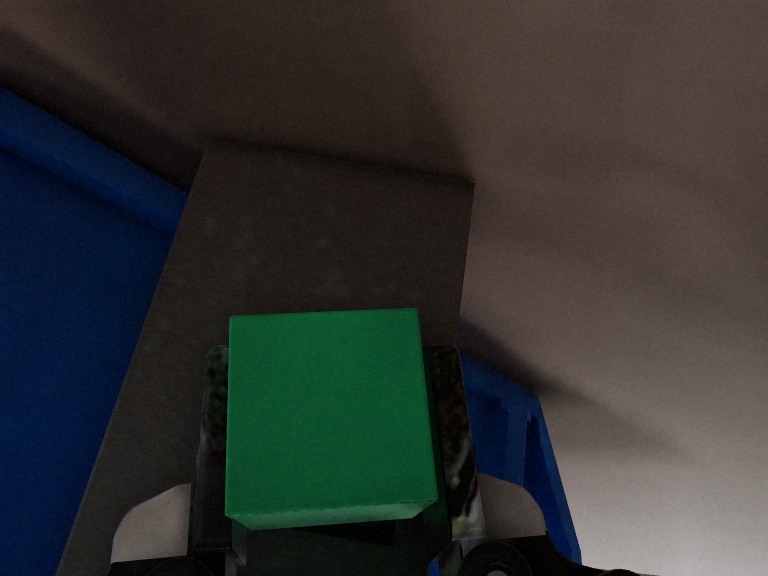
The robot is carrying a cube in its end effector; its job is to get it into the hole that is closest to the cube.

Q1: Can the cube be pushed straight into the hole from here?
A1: Not yet. Twist the cube 14 degrees clockwise, as seen from its back end. Then slide it straight in.
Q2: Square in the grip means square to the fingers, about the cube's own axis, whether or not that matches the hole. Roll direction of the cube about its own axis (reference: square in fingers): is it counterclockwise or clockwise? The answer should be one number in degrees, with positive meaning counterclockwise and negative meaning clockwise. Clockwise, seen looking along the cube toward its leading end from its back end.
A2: 1
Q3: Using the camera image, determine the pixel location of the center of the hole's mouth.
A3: (328, 447)
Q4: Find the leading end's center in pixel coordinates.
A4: (329, 442)
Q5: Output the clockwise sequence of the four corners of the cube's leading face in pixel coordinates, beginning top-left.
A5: (251, 371), (399, 363), (413, 518), (249, 531)
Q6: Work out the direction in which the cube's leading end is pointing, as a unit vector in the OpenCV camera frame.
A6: [-0.08, 0.42, 0.91]
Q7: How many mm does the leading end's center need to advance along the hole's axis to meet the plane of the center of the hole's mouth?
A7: Hard to tell when looking along the axis: about 0 to 13 mm. A look from the side would settle it.
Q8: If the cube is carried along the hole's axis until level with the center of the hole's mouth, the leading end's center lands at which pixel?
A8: (329, 447)
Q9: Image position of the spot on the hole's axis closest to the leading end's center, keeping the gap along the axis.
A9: (328, 441)
